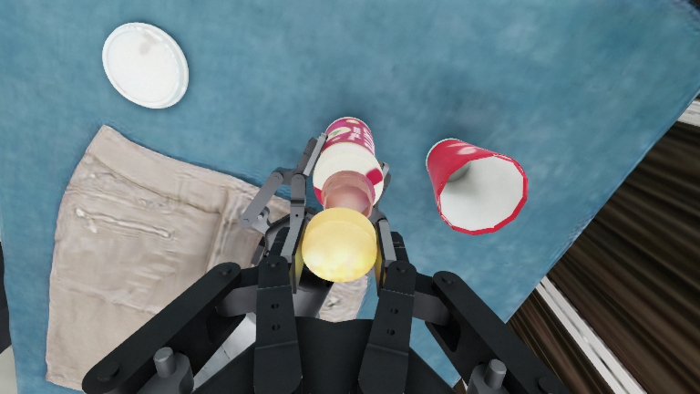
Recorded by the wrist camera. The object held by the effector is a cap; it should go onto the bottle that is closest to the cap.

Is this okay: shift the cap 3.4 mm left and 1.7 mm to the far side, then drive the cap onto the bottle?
No. That move goes the wrong way. Swing the cap's tail end 3° to the near side, pivoting on its leading end. Move the cap 3.4 mm right and 1.7 mm to the far side. Then slide it straight on.
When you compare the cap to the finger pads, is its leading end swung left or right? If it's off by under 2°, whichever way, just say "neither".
neither
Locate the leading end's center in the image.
(341, 235)
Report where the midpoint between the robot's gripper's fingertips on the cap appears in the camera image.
(340, 240)
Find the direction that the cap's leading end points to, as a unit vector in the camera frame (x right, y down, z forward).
[0.01, -0.47, 0.88]
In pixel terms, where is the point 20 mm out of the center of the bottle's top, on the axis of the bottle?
(347, 221)
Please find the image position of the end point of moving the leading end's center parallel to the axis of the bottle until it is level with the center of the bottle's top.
(342, 204)
